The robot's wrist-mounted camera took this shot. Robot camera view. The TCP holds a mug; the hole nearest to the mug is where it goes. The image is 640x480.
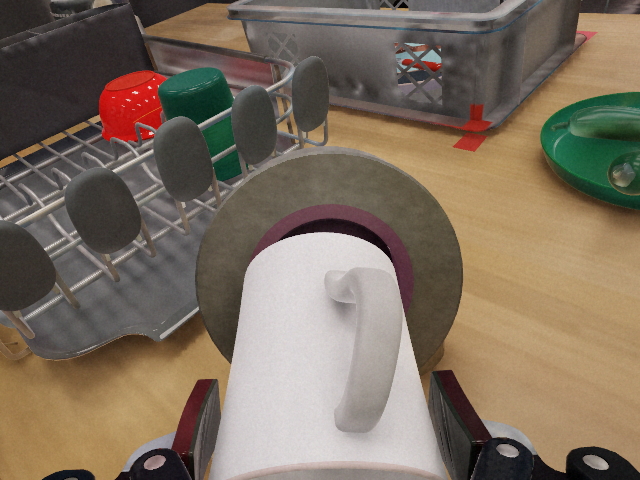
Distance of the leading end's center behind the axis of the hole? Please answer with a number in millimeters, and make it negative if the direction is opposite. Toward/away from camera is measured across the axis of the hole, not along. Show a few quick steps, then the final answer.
Leading end at (320, 283), hole at (330, 286)
Gap along the axis ≈ 19.4 mm
Pushed straight in, it lands at (319, 268)
Its miss has a component of 19.1 px toward the viewer
Scale that way ≈ 2.03 px/mm
Offset = 19.1 / 2.03 = 9.4 mm
Answer: -9.4

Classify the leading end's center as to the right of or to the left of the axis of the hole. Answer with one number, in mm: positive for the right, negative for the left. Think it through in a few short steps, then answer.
Leading end at (320, 283), hole at (330, 286)
Gap along the axis ≈ 19.4 mm
Pushed straight in, it lands at (319, 268)
Its miss has a component of 9.1 px to the left
Scale that way ≈ 2.15 px/mm
Offset = 9.1 / 2.15 = 4.2 mm
Answer: -4.2

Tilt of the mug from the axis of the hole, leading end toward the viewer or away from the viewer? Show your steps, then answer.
If it were straight, the mug would be seen about 20° from end-on
It's seen about 53° from end-on
Its rear end leans 53 - 20 = 33° away from the viewer, so its leading end points toward the viewer
Answer: toward

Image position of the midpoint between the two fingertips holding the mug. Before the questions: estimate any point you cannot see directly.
(323, 389)

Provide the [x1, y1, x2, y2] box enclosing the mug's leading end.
[244, 231, 395, 324]

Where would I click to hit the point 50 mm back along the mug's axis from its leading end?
(325, 397)

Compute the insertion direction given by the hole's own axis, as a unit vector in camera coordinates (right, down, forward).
[-0.02, -0.26, 0.97]

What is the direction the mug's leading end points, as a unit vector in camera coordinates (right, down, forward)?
[-0.04, -0.73, 0.68]

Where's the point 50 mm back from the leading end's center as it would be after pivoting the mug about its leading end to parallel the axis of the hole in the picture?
(324, 338)

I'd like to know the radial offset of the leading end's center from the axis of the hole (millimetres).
10.3 mm
